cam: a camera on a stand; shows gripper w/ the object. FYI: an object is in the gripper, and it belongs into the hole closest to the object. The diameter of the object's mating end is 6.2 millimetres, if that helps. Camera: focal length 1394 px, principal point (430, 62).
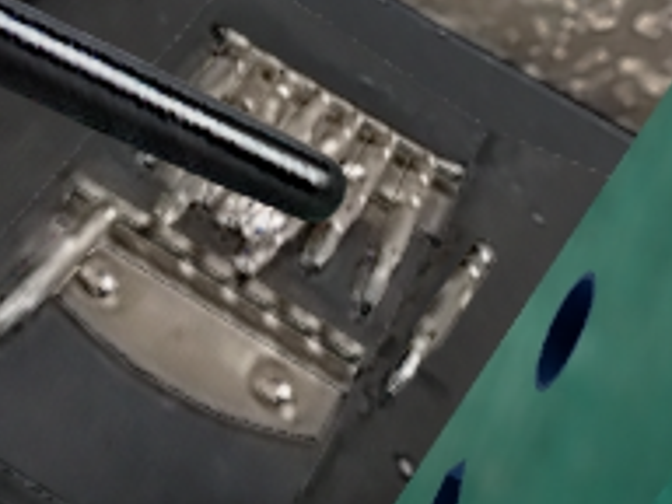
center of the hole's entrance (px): (564, 330)
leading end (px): (344, 201)
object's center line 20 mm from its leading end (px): (106, 90)
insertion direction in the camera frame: [0.89, 0.44, 0.09]
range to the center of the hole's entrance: 11.3 cm
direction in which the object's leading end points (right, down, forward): [0.90, 0.43, 0.07]
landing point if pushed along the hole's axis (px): (579, 313)
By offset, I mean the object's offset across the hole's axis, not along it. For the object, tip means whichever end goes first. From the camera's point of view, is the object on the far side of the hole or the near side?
The near side
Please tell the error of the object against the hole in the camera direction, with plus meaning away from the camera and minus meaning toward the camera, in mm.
-1.8 mm
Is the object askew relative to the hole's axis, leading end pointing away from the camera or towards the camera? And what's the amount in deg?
towards, 1.0 deg
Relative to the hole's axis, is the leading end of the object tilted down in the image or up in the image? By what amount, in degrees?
up, 0.5 deg
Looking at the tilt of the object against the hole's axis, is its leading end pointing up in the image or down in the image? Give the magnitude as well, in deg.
up, 0.5 deg
